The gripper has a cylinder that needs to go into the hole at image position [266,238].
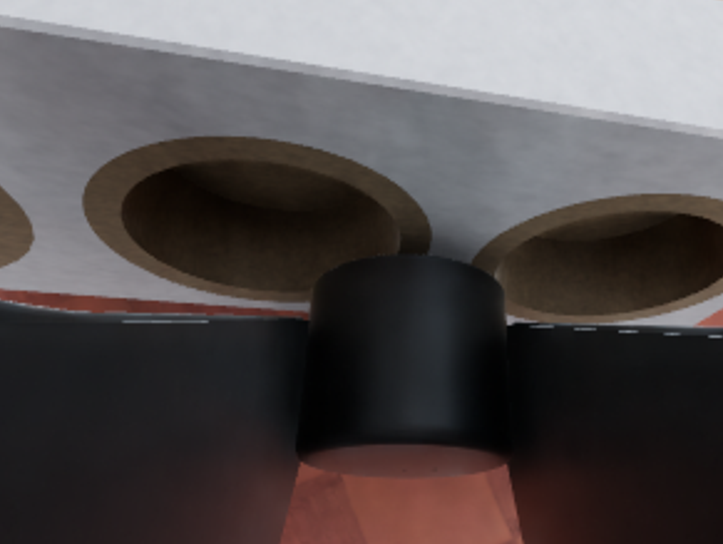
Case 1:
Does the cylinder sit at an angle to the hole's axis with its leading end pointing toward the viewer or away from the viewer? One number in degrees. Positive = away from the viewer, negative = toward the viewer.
0
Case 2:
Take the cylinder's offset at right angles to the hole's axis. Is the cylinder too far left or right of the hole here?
right
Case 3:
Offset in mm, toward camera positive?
-12.8 mm
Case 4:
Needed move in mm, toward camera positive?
12.8 mm
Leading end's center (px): [408, 296]
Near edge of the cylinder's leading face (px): [421, 252]
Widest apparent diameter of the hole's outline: 281 px
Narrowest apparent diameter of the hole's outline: 128 px
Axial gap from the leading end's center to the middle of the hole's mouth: 1.8 mm
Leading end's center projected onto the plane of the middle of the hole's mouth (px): [408, 286]
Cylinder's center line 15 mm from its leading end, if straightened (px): [408, 396]
